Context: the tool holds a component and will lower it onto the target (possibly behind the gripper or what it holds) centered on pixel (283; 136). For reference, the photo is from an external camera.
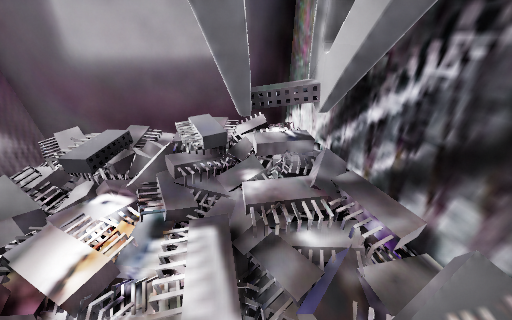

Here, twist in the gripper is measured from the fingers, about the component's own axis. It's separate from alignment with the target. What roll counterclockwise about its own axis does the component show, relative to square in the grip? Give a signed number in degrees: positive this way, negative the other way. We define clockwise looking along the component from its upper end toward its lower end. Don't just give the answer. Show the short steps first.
Across its lower end, its midline runs from (253,103) to (317,95)
Square in the fingers, that would run from (253,105) to (316,94)
So it's rolled about 12° clockwise
Final answer: -12

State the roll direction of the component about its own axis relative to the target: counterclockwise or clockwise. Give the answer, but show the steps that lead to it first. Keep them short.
Across its lower end, its midline runs from (253,103) to (317,95)
Matched to the target, that would run from (253,106) to (315,93)
So it's rolled about 18° clockwise
Final answer: Clockwise

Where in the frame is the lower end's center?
(284,99)

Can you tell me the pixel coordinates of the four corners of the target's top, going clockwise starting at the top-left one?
(252,132), (306,129), (315,139), (256,143)

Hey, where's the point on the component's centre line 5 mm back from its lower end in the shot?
(283,83)

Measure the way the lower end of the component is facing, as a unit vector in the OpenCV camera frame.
[0.16, 0.85, 0.50]

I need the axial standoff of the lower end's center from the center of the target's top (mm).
12.9 mm

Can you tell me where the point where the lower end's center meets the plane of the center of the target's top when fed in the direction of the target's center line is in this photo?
(281,136)
